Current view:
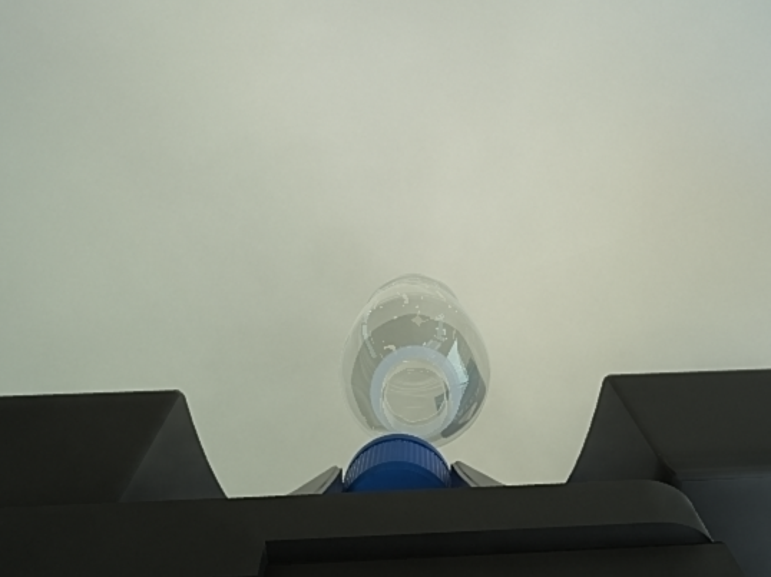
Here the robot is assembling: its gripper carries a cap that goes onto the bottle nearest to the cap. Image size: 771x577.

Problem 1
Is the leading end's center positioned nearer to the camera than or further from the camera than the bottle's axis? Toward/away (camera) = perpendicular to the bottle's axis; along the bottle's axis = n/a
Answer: Further
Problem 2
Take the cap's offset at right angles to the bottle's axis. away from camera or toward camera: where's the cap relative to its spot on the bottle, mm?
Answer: away from camera, 13 mm
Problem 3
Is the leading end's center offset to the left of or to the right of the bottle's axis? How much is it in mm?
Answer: Left, 5 mm
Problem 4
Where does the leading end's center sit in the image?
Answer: (398, 489)
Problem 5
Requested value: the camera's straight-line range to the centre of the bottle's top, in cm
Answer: 19.0 cm
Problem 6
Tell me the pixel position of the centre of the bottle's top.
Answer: (416, 404)
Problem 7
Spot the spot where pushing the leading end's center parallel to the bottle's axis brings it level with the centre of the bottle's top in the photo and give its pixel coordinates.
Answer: (399, 445)
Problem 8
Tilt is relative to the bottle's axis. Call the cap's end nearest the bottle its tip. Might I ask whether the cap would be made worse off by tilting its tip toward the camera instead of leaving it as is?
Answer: Yes
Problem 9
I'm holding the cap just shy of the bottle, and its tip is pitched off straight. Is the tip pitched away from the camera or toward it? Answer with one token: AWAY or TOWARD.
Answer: TOWARD
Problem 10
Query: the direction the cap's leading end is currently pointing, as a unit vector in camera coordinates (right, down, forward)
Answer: [-0.01, 0.03, 1.00]
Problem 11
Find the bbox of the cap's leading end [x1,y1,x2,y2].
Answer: [343, 433, 453, 545]
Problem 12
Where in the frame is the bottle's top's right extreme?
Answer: (452, 404)
